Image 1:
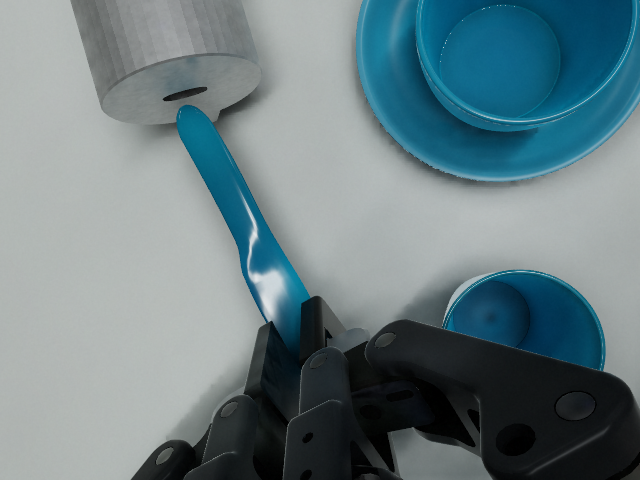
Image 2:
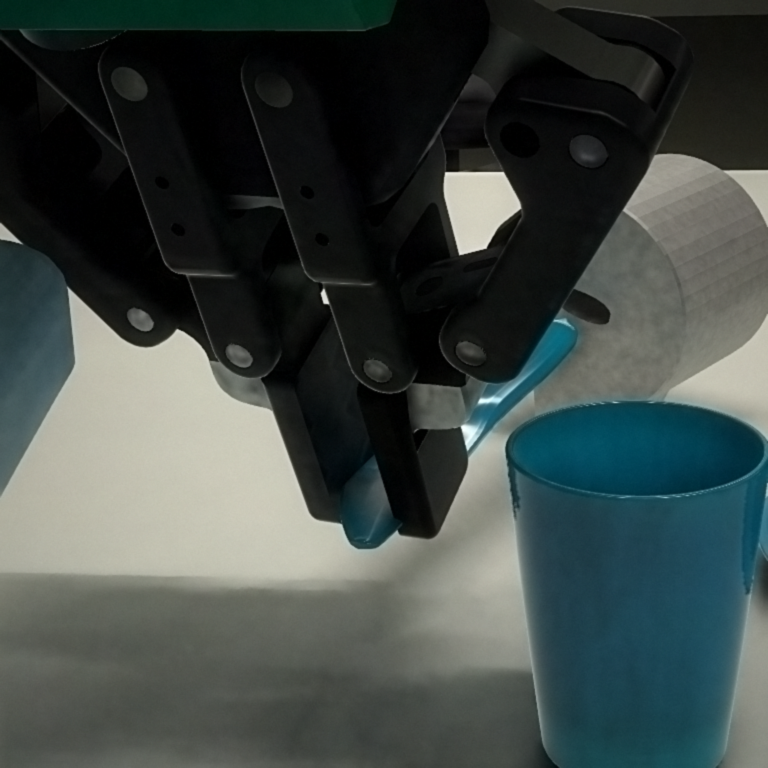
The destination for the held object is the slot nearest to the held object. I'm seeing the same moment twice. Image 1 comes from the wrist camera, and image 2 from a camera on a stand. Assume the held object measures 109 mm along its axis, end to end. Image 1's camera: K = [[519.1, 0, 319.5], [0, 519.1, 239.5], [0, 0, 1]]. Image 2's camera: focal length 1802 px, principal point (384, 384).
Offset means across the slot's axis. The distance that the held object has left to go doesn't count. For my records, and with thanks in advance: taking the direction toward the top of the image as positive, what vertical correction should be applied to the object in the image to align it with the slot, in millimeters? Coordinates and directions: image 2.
+1.6 mm
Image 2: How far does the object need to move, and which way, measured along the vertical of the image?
1.6 mm toward the top
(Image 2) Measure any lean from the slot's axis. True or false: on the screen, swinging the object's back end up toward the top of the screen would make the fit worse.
False
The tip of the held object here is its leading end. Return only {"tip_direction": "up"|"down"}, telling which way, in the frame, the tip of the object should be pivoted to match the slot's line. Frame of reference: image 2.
{"tip_direction": "down"}
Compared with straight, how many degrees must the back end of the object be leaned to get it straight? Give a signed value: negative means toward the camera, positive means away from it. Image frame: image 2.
+8°
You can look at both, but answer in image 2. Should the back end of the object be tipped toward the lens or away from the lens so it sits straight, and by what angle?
Away from the lens, 8°
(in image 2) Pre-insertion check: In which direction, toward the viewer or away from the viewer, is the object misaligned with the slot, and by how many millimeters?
Away from the viewer, 4.6 mm
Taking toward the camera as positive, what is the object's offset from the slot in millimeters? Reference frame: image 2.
-4.6 mm
